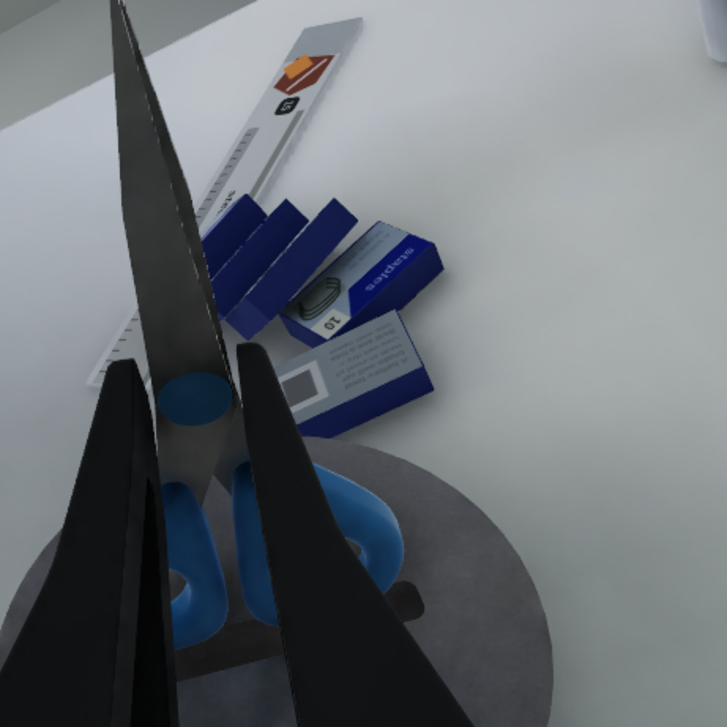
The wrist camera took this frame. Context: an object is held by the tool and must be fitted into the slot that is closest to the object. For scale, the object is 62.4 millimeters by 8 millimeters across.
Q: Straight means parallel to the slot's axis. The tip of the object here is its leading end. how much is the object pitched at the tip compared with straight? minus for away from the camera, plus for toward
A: -7°
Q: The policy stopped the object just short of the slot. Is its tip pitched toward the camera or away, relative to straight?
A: Its tip is pitched away from the camera.
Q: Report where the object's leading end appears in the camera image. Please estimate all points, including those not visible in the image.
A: (242, 623)
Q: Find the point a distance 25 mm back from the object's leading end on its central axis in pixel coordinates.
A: (229, 561)
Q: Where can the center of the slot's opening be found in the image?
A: (265, 637)
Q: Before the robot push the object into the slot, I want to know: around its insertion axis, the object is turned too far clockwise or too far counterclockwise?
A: Too far clockwise
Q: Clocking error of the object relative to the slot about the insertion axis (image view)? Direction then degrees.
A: CW 5 deg
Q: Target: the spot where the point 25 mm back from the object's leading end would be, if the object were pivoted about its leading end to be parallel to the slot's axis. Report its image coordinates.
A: (226, 547)
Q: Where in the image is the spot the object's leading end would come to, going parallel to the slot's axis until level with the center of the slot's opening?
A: (242, 627)
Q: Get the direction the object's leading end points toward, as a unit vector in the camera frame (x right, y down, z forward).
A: [0.08, 0.57, 0.81]
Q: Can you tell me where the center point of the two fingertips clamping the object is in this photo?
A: (190, 370)
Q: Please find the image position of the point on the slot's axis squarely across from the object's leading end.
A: (264, 633)
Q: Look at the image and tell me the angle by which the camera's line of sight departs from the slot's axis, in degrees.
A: 32
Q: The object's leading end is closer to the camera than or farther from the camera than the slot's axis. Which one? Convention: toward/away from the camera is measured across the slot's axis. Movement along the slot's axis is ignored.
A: farther
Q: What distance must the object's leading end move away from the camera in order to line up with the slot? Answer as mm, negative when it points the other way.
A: -3.1
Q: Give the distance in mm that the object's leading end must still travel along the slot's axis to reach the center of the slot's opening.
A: 1.5 mm
